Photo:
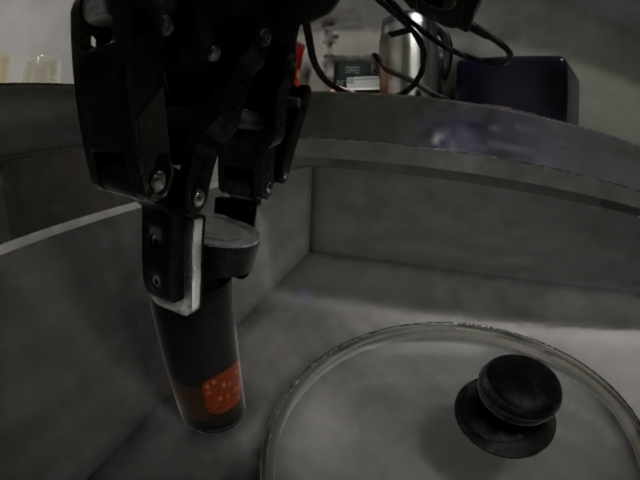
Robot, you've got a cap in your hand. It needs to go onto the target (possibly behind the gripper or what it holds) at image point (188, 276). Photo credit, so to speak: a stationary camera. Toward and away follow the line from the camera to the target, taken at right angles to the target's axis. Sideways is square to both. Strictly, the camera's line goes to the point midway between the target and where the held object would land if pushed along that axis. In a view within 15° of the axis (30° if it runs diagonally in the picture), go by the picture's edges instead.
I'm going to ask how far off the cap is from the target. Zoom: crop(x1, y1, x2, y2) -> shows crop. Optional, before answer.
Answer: crop(120, 150, 330, 360)
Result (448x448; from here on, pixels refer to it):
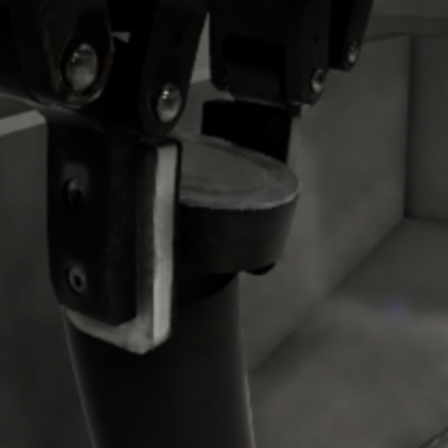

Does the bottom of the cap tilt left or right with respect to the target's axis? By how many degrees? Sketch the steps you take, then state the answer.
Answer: Bottom at (188, 224)
10 mm back along its center line: (196, 176)
If it were straight, that would be at (184, 175)
The difference has a component of 11.1 px right
At about 5.12 px/mm, that's 11.1 / 5.12 = 2.2 mm
Its top leans asin(2.2 / 10) = 13° that way, so its bottom points left
Answer: 13° left

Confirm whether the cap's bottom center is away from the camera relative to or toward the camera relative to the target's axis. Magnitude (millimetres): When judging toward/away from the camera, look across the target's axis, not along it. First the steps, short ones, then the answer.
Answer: Bottom at (188, 224), target at (146, 269)
Gap along the axis ≈ 12.7 mm
Pushed straight on, it lands at (193, 282)
Its miss has a component of 17.6 px toward the camera
Scale that way ≈ 1.99 px/mm
Offset = 17.6 / 1.99 = 8.8 mm
Answer: 8.8 mm toward

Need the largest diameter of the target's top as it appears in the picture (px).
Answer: 180

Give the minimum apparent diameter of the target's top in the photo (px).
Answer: 76

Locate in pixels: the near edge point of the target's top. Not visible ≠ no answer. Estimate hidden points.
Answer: (148, 313)

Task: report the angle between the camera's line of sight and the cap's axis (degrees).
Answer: 67

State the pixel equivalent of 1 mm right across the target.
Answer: 4.5

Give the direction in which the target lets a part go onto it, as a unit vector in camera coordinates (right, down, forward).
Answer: [-0.05, 0.95, 0.30]

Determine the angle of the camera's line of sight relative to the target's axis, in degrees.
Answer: 66

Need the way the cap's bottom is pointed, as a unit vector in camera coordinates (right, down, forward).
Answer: [-0.27, 0.92, 0.27]

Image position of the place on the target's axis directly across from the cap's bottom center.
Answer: (140, 213)

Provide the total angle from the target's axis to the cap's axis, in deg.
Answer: 13
